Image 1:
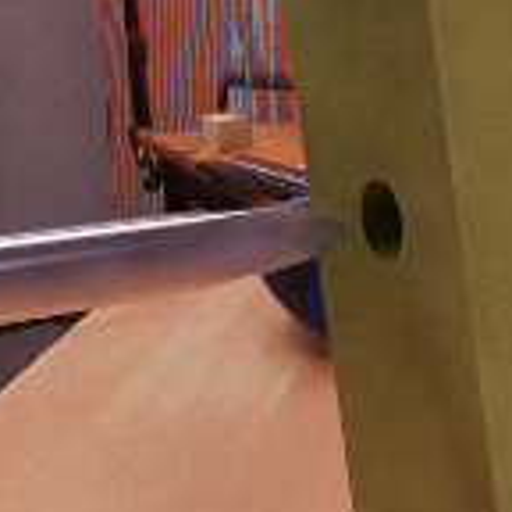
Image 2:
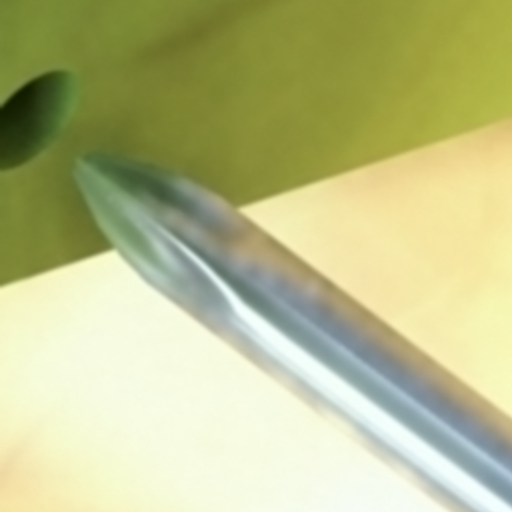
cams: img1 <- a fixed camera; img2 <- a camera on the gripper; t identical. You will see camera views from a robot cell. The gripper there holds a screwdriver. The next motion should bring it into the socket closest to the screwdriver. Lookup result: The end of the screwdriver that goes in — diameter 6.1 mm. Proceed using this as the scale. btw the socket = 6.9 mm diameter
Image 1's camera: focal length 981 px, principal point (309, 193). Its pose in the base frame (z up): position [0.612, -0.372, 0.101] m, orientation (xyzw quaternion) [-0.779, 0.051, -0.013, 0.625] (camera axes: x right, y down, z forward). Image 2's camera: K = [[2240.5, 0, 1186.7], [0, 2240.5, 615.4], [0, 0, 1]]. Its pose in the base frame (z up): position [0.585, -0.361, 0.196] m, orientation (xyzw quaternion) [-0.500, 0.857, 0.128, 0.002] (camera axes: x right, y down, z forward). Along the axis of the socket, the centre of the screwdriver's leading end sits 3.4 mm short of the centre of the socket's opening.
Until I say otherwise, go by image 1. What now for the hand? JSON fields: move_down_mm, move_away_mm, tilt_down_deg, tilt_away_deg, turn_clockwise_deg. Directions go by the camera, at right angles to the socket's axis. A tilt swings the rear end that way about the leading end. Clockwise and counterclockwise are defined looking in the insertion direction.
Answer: {"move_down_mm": -0.2, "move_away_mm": -0.2, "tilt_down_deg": 1, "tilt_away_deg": 4, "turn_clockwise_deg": 0}
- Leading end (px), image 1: (344, 229)
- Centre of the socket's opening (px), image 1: (380, 220)
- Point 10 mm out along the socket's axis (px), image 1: (271, 238)
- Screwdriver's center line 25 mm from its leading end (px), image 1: (40, 274)
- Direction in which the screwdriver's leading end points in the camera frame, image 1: [0.87, -0.11, 0.48]
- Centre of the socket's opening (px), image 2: (31, 120)
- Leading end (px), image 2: (82, 162)
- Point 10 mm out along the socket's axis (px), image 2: (176, 239)
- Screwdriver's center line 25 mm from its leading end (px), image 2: (447, 438)
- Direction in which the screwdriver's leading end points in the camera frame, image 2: [-0.80, -0.60, 0.01]
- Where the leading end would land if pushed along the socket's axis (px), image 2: (33, 122)
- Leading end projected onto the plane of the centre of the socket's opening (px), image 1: (380, 223)
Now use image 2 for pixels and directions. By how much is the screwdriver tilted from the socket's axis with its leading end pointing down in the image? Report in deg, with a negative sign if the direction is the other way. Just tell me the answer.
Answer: +2.2
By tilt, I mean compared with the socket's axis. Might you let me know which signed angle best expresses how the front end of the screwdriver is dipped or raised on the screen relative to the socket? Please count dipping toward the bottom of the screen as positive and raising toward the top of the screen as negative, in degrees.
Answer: +2.2°
